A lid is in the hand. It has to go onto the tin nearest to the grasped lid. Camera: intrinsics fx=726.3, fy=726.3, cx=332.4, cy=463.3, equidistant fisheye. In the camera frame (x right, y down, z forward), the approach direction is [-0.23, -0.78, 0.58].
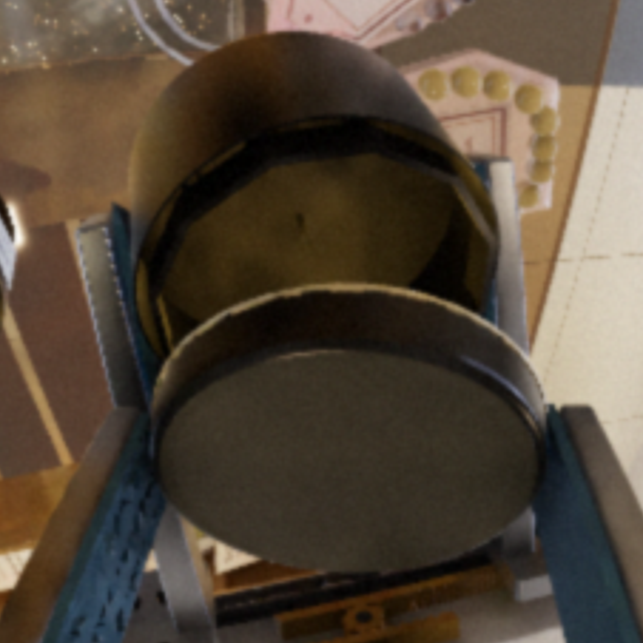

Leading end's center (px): [349, 434]
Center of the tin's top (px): [329, 304]
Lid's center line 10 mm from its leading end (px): [348, 482]
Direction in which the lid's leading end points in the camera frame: [0.03, -0.81, 0.58]
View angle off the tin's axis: 42°
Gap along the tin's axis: 13.9 mm
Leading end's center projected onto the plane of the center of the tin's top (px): [330, 376]
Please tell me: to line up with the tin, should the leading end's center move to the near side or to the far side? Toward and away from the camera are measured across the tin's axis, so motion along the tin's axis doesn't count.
Near side
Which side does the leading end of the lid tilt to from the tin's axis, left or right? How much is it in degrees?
Right, 15°
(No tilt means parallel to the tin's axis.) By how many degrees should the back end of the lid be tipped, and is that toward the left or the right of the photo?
15°, toward the right.
